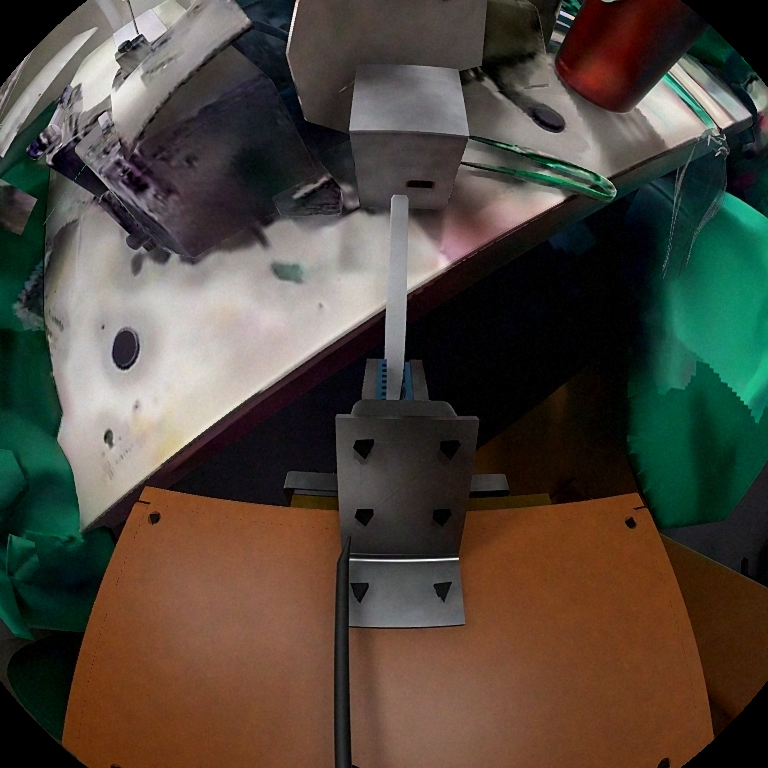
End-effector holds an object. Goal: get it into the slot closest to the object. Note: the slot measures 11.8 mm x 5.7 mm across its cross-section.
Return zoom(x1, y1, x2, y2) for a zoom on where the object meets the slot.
zoom(330, 150, 450, 270)
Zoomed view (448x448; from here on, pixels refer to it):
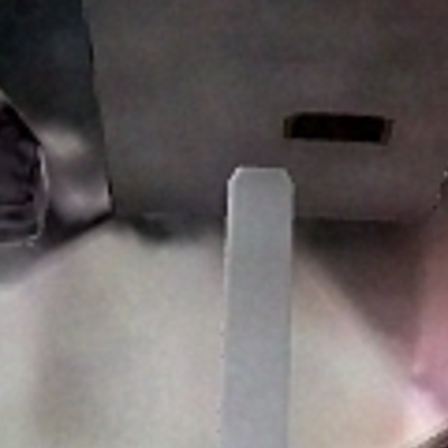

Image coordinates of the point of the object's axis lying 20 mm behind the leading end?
(258,319)

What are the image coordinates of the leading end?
(261,169)

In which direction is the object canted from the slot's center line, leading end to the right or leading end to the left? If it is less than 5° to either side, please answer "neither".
neither

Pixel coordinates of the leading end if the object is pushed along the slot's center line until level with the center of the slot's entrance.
(261,116)

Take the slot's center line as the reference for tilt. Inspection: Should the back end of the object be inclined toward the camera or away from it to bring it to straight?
The back end should be inclined 16° toward the camera.

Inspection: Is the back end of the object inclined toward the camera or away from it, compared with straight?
The back end is inclined 16° away from the camera.

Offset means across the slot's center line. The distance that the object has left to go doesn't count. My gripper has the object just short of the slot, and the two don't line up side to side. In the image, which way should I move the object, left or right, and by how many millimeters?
Right, 9.9 mm

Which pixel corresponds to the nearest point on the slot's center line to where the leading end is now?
(339,180)

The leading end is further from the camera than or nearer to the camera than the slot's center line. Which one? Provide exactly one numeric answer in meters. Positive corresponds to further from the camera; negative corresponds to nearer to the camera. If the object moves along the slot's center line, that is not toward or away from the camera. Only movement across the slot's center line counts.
-0.0027

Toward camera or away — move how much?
2.7 mm away from the camera.

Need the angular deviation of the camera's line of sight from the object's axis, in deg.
73

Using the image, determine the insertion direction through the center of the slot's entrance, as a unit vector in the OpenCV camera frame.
[0.02, -1.00, 0.02]

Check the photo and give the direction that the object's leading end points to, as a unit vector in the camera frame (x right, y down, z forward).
[0.02, -0.96, -0.27]

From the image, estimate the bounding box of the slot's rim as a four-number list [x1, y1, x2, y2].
[291, 114, 384, 142]

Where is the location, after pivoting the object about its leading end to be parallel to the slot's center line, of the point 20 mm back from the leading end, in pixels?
(260,304)

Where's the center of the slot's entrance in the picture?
(338,127)

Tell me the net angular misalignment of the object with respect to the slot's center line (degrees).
16
